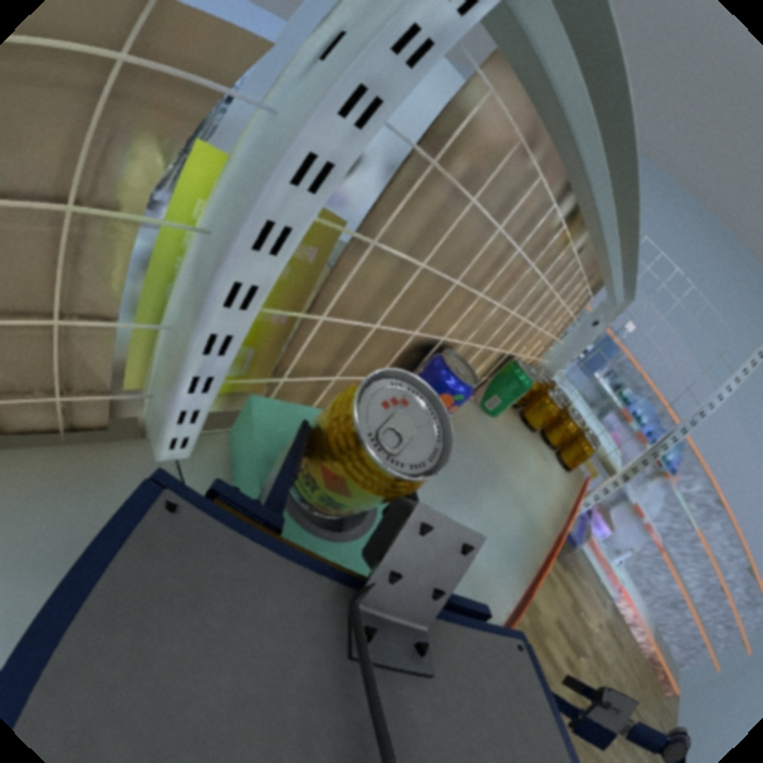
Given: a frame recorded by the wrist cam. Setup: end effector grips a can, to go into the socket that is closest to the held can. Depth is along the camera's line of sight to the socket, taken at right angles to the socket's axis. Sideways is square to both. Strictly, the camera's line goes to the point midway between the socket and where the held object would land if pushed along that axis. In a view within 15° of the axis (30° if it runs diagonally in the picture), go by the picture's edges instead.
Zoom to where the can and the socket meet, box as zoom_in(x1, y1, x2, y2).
zoom_in(230, 330, 490, 590)
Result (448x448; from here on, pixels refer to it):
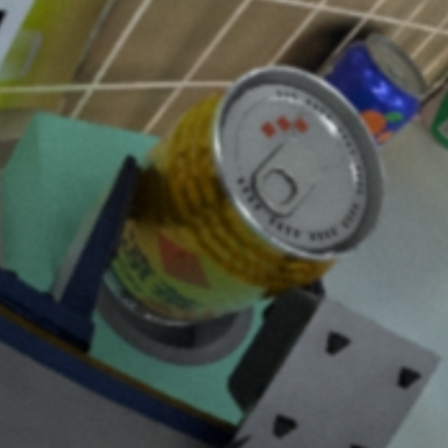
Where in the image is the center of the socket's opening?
(171, 271)
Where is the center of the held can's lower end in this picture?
(172, 245)
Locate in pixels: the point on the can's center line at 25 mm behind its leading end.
(200, 227)
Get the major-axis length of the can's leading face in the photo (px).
164
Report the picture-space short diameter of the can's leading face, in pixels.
141
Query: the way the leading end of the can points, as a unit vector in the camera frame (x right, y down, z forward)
[-0.53, 0.47, 0.70]
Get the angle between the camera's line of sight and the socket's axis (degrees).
42
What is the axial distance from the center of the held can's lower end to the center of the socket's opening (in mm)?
16.9
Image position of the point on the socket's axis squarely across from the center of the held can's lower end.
(192, 252)
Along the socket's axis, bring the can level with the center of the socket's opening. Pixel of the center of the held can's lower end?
(152, 264)
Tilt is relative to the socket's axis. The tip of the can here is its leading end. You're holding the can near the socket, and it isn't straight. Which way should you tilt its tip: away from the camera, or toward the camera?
toward
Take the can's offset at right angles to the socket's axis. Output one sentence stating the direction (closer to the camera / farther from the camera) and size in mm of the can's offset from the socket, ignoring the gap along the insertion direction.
The can is 5.2 mm closer to the camera.
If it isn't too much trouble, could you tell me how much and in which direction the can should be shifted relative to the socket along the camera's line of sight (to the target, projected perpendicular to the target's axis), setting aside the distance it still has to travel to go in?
5.2 mm away from the camera
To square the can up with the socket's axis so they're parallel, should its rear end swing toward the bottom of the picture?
no
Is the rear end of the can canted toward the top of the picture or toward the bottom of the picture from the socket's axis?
down
